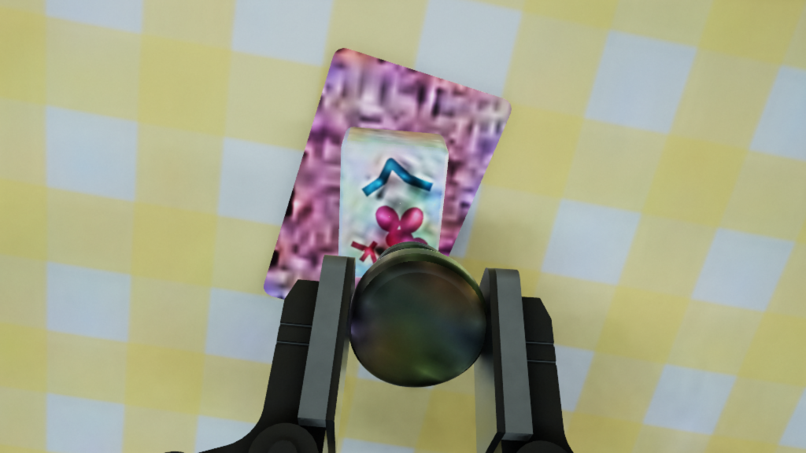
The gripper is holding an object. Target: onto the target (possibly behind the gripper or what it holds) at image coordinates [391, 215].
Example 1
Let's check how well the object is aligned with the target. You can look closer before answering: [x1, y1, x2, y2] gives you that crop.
[200, 80, 540, 420]
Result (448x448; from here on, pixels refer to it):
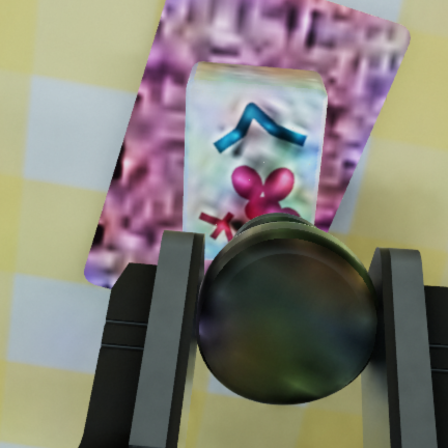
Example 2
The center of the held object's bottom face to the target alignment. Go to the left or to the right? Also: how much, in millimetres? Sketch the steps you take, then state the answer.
Leading end at (280, 263), target at (251, 177)
Gap along the axis ≈ 31.5 mm
Pushed straight on, it lands at (276, 203)
Its miss has a component of 23.7 px to the right
Scale that way ≈ 4.47 px/mm
Offset = 23.7 / 4.47 = 5.3 mm
=> Left, 5.3 mm
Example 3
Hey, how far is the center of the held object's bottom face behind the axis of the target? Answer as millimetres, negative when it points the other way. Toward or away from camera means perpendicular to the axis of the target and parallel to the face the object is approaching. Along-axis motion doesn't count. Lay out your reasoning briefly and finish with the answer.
Leading end at (280, 263), target at (251, 177)
Gap along the axis ≈ 31.5 mm
Pushed straight on, it lands at (276, 203)
Its miss has a component of 26.6 px away from the viewer
Scale that way ≈ 4.19 px/mm
Offset = 26.6 / 4.19 = 6.3 mm
=> +6.3
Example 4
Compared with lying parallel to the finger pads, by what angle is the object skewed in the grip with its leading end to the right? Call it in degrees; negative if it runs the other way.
0
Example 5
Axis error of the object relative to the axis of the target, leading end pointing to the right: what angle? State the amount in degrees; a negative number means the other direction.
0
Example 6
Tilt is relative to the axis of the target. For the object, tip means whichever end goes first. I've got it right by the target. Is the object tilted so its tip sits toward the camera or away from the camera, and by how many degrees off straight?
Tip away from the camera, 6°
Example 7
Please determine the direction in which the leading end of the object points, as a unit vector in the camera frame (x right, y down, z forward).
[-0.01, -0.25, 0.97]
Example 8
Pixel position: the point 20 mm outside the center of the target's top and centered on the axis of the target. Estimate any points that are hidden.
(251, 211)
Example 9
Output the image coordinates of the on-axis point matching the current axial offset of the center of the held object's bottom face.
(251, 233)
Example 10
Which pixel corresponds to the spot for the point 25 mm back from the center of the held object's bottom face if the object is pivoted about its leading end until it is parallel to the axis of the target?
(285, 329)
